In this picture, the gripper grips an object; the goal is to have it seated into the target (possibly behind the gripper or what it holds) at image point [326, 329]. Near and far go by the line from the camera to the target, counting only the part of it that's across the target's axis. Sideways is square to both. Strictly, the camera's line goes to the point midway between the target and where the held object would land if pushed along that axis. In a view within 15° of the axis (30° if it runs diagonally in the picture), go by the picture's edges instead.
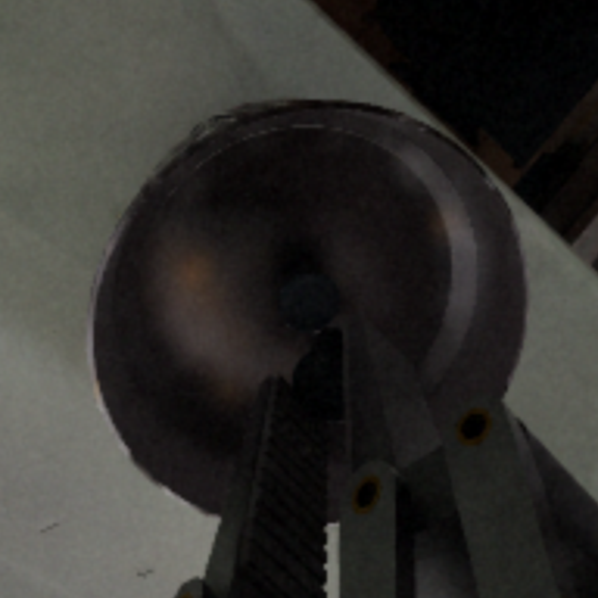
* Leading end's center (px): (333, 349)
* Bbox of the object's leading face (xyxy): [307, 327, 359, 371]
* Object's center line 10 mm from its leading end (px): (334, 370)
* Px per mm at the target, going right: 2.9
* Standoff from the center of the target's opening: 13.0 mm
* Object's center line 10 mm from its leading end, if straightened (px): (342, 367)
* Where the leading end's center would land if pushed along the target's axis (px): (323, 329)
